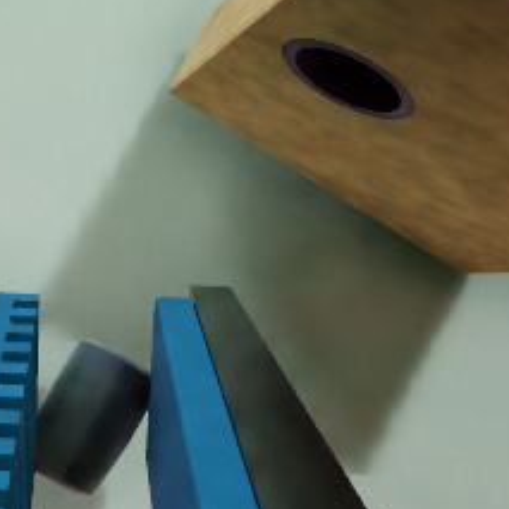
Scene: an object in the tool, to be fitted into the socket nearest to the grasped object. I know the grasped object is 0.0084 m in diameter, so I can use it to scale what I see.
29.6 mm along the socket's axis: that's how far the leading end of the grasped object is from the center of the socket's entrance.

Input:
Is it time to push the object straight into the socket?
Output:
No. Swing the object's tail end 7° to the far side, pivoting on its leading end. Shift the object 0.0053 m right and 0.0059 m to the near side. Then guide it straight in.
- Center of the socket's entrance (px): (347, 80)
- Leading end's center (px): (121, 359)
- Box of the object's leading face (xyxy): [80, 335, 163, 383]
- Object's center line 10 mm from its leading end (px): (65, 456)
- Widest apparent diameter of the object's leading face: 96 px
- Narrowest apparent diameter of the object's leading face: 13 px
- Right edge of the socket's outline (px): (399, 108)
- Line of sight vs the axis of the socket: 70°
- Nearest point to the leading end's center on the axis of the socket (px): (175, 388)
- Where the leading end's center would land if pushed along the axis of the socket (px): (281, 73)
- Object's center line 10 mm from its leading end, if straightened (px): (66, 457)
